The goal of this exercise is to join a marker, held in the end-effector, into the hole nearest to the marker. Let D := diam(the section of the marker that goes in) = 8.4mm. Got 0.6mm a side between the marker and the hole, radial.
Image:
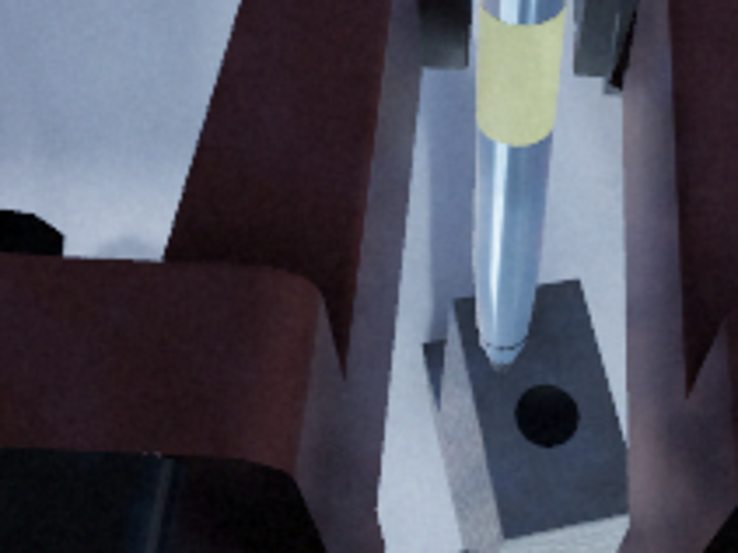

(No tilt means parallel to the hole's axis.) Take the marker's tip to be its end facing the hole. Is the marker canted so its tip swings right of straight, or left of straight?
Right
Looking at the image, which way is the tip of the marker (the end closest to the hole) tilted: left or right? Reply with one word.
right
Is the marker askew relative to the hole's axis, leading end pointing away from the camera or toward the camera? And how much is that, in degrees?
Toward, 9.8 degrees
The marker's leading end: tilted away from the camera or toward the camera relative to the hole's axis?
Toward
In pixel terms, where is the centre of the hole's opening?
(547, 415)
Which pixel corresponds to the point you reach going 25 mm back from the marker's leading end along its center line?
(507, 261)
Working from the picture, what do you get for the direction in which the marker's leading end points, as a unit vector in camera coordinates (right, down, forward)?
[-0.04, 0.68, 0.74]
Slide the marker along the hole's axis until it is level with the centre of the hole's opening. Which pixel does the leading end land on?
(495, 392)
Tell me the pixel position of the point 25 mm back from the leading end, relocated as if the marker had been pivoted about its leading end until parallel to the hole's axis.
(517, 294)
